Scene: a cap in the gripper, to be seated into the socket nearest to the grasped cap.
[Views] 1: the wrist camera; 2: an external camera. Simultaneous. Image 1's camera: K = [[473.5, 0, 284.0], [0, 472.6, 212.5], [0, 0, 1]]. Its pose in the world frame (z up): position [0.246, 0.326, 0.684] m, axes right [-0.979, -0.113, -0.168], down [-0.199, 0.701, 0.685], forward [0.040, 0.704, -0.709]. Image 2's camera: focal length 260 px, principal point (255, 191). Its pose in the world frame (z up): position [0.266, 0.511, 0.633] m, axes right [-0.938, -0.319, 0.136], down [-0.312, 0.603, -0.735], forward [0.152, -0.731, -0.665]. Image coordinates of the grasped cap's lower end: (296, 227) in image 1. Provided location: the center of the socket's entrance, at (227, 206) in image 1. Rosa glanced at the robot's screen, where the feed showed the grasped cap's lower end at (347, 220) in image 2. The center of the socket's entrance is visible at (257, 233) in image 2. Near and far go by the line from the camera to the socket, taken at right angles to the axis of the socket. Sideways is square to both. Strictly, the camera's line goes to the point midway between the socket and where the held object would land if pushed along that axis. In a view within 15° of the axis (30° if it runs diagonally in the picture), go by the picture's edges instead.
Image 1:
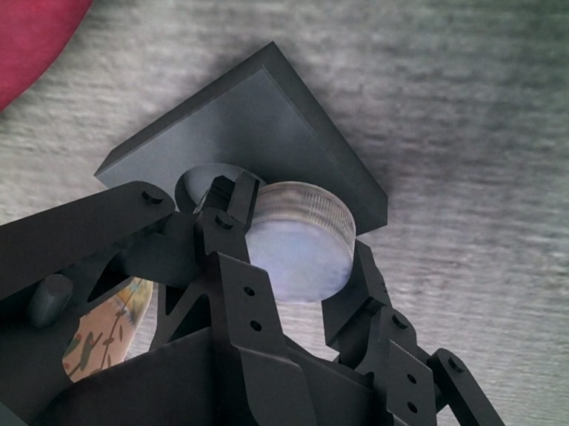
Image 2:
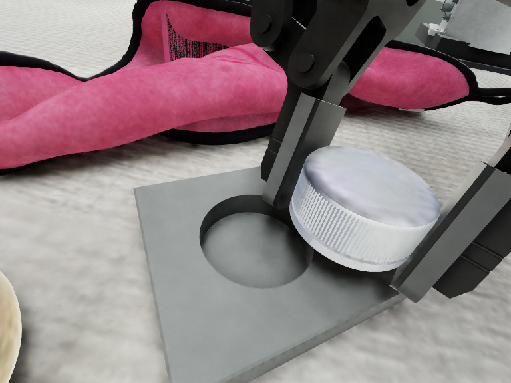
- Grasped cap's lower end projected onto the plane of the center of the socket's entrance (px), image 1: (301, 204)
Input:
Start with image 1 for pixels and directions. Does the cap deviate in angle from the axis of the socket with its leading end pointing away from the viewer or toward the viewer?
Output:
Away
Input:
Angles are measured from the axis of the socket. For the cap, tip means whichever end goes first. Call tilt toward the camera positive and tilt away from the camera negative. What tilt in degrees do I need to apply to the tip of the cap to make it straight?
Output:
+4°
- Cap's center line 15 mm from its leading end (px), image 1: (290, 259)
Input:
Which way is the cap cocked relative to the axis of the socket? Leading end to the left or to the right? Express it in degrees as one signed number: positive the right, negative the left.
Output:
0
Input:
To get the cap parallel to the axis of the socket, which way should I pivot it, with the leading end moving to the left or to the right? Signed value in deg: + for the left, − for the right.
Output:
0
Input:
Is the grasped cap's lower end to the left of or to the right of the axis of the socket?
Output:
Right
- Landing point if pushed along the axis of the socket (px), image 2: (335, 242)
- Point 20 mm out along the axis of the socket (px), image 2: (267, 193)
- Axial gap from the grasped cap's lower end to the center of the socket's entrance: 12.0 mm
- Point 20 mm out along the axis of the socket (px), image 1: (212, 245)
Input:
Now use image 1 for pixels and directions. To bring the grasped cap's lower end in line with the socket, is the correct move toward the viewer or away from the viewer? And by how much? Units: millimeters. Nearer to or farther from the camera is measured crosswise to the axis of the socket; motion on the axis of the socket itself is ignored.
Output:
Away, 11.9 mm
